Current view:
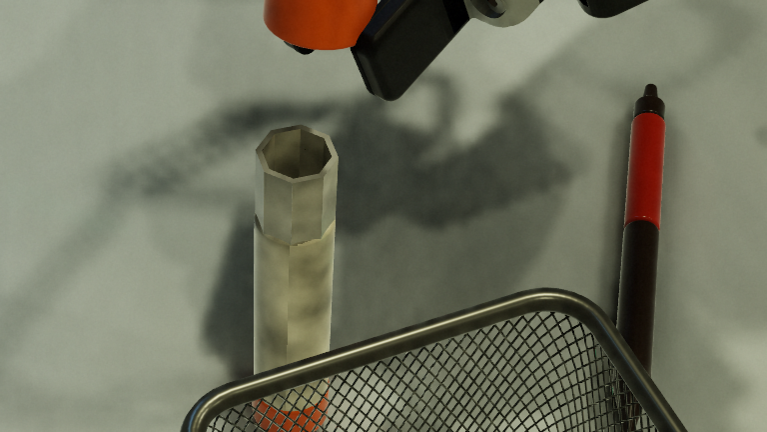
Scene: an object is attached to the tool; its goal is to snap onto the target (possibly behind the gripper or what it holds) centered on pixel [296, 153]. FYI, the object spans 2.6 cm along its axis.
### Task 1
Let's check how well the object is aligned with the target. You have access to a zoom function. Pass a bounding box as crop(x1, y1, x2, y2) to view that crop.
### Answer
crop(170, 0, 510, 340)
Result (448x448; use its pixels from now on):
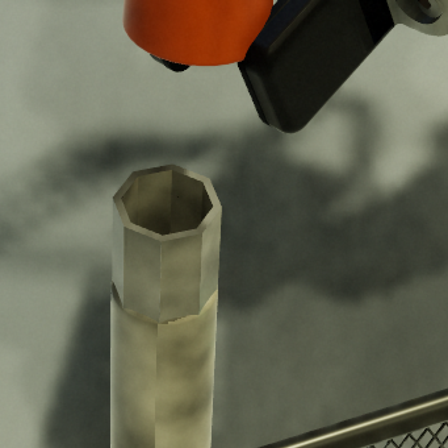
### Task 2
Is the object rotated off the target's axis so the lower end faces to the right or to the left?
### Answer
left
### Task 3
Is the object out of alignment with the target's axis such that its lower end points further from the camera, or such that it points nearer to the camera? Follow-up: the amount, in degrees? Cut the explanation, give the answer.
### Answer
12° nearer
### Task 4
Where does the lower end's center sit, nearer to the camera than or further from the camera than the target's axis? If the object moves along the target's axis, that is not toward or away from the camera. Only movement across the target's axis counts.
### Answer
nearer
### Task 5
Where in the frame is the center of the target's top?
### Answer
(166, 201)
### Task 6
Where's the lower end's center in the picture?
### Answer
(195, 30)
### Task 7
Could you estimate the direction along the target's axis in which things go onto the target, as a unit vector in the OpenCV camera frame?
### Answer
[-0.05, 0.67, 0.74]
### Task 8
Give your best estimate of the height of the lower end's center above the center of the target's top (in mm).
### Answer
42
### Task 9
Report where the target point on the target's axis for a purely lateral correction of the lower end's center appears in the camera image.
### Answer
(172, 22)
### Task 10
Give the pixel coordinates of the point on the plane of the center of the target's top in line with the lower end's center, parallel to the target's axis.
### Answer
(188, 209)
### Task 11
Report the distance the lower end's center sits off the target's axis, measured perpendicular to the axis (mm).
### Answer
4
